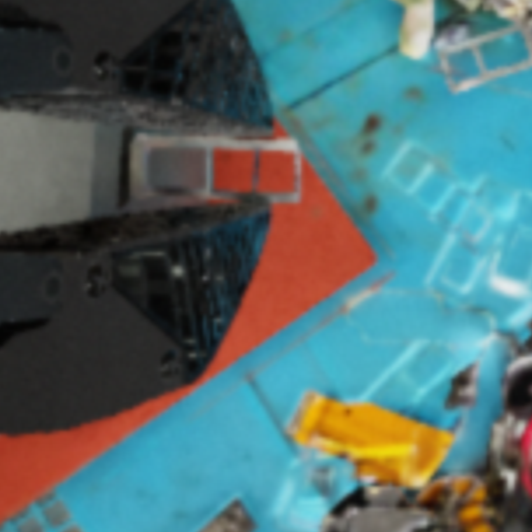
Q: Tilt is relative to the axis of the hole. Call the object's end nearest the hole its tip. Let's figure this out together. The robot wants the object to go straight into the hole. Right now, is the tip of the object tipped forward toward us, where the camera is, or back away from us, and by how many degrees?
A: Back away from us, 5 degrees.
